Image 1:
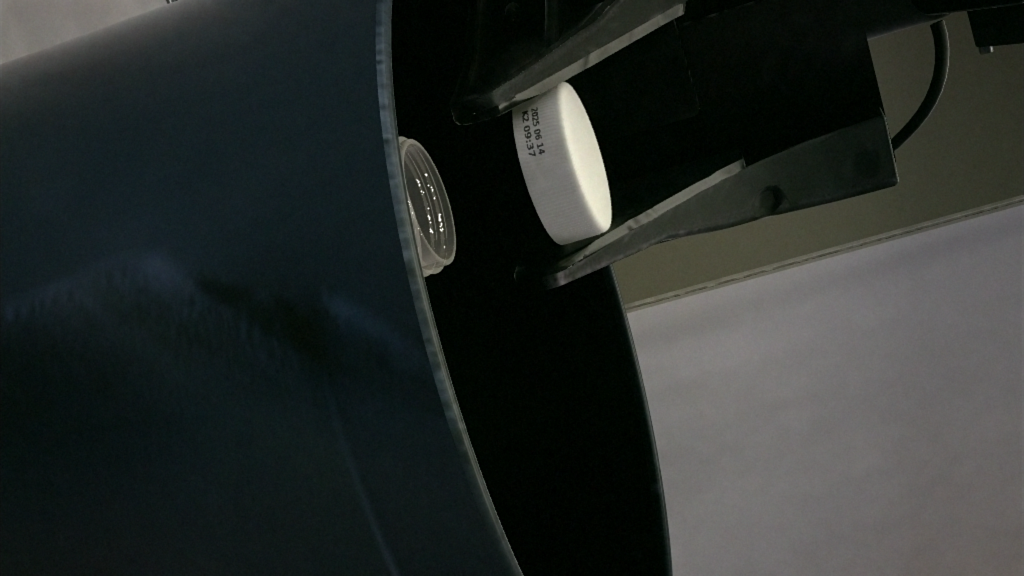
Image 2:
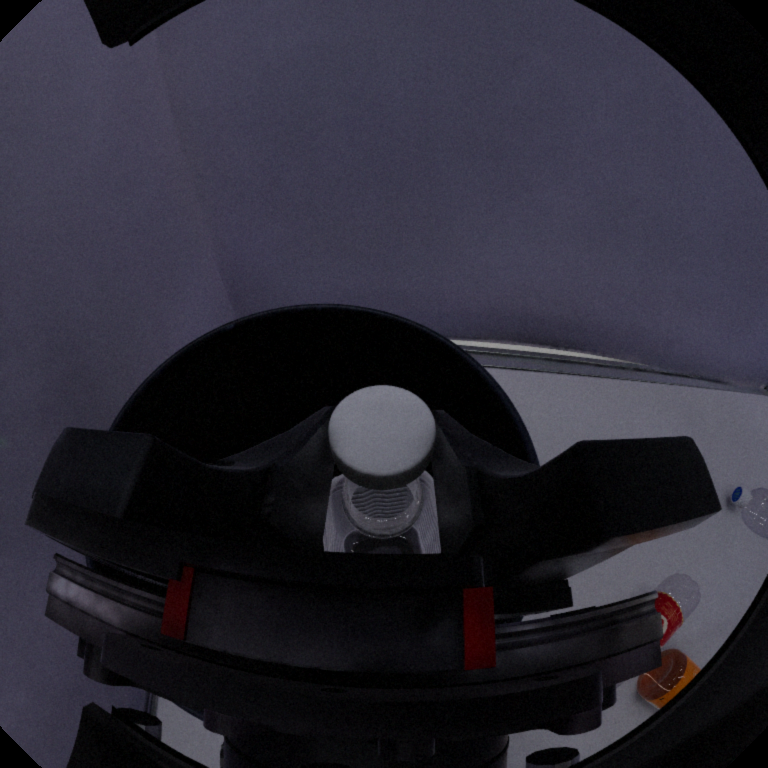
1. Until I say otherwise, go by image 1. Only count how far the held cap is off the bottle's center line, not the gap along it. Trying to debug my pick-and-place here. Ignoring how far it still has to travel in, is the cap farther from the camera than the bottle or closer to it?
Closer

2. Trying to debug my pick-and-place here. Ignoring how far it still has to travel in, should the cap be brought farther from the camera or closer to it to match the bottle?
Farther

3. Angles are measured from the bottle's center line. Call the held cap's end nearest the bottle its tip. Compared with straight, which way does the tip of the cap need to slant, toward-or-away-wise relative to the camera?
Toward the camera

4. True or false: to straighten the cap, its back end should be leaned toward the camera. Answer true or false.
false

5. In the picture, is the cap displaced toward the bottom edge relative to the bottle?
Yes
